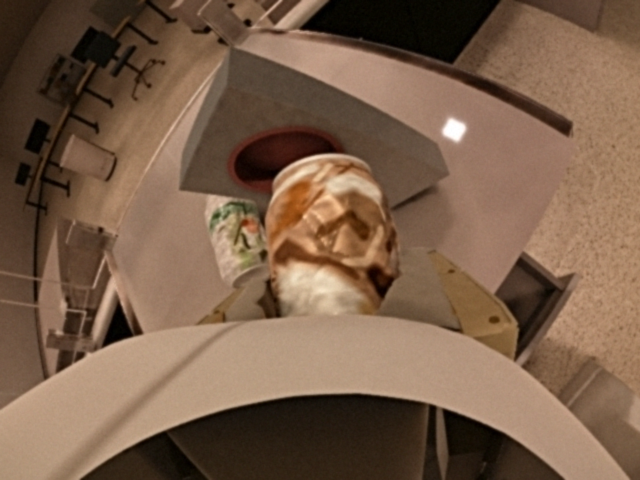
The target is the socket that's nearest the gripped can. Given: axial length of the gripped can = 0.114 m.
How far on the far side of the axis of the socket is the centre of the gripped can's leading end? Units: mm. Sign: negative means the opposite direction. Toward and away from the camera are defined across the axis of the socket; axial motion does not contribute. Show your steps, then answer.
Leading end at (322, 183), socket at (286, 165)
Gap along the axis ≈ 23.4 mm
Pushed straight in, it lands at (316, 149)
Its miss has a component of 11.0 px nearer to the camera
Scale that way ≈ 0.94 px/mm
Offset = 11.0 / 0.94 = 11.7 mm
Answer: -11.7
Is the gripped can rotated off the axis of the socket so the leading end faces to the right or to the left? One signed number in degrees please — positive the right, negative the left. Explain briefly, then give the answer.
Leading end at (322, 183)
50 mm back along its center line: (338, 272)
If it were straight, that would be at (338, 273)
The difference has a component of 0.6 px to the left
At about 2.06 px/mm, that's 0.6 / 2.06 = 0.3 mm
Its tail end leans asin(0.3 / 50) = 0° that way
Answer: 0
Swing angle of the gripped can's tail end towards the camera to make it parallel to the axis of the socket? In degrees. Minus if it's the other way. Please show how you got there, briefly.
If it were straight, the gripped can would be seen about 61° from end-on
It's seen about 59° from end-on
Its tail end leans 61 - 59 = 2° nearer to the camera, so its leading end points further from the camera
Answer: -2
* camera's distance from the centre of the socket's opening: 17.9 cm
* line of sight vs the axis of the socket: 56°
